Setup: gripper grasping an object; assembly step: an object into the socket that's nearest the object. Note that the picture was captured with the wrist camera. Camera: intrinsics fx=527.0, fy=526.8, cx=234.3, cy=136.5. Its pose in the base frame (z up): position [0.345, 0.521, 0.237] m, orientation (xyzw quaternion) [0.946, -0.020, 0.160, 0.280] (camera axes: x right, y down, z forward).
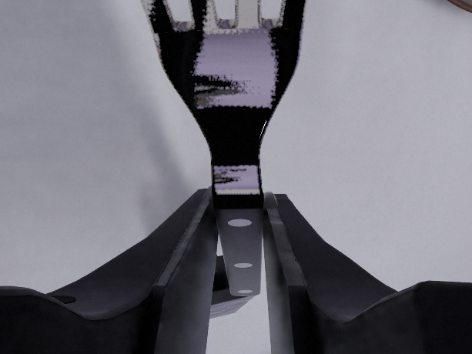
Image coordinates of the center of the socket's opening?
[222, 278]

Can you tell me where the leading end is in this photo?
[245, 290]

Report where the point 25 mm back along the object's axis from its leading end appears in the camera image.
[244, 278]

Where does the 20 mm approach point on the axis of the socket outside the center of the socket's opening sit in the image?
[230, 268]

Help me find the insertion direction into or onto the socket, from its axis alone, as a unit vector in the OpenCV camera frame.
[-0.18, 0.44, 0.88]

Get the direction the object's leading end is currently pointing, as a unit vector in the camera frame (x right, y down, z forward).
[0.03, 0.46, 0.89]

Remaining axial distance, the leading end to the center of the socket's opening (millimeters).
Unclear when looking along the axis: about 0 to 23 mm. A look from the side would help.

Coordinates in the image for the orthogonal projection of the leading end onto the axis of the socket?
[223, 277]

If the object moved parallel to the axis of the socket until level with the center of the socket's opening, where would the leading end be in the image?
[244, 291]

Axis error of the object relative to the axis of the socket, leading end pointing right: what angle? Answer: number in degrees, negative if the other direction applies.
+12

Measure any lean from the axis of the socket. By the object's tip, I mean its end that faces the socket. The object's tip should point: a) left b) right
a

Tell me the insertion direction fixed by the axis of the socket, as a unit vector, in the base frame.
[0.03, -0.85, -0.52]

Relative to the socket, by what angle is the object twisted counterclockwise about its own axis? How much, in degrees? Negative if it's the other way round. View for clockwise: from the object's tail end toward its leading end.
-14

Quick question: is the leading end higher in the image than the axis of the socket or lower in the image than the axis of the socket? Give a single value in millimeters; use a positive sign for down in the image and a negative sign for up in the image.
+5

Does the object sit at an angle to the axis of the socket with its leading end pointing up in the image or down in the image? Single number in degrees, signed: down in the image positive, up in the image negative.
0

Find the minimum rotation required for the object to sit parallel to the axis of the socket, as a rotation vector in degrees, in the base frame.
[3, 6, -10]

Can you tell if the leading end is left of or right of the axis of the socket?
right

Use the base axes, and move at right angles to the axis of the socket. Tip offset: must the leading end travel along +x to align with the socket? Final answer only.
no
